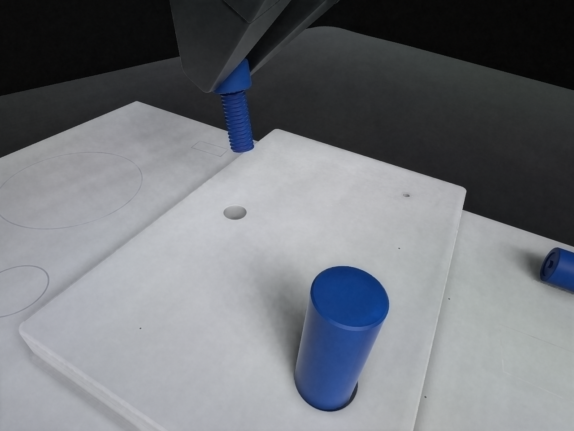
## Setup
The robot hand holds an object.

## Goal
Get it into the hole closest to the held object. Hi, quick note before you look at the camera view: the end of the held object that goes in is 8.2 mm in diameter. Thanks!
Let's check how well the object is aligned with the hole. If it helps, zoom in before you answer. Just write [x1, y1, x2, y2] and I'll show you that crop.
[120, 30, 360, 270]
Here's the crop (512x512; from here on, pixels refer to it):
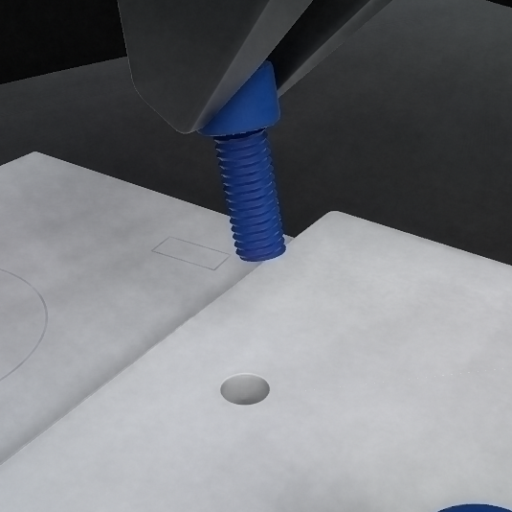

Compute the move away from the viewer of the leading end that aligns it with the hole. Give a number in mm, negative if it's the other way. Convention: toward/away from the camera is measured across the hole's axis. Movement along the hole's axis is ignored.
0.6
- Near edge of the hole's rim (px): (245, 404)
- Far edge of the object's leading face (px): (261, 243)
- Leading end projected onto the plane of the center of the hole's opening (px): (262, 390)

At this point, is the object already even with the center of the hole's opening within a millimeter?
No
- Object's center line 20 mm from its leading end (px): (237, 127)
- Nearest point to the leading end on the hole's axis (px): (242, 250)

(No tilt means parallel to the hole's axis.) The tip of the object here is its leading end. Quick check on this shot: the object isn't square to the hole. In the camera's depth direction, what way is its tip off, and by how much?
Toward the camera, 9°

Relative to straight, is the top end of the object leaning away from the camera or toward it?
It leans 9 degrees away from the camera.
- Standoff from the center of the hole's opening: 29.4 mm
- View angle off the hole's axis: 50°
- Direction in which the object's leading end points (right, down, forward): [0.11, 0.84, 0.54]
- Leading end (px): (261, 252)
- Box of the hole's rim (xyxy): [221, 373, 268, 404]
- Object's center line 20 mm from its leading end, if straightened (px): (261, 132)
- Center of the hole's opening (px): (245, 388)
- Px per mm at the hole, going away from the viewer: 3.4
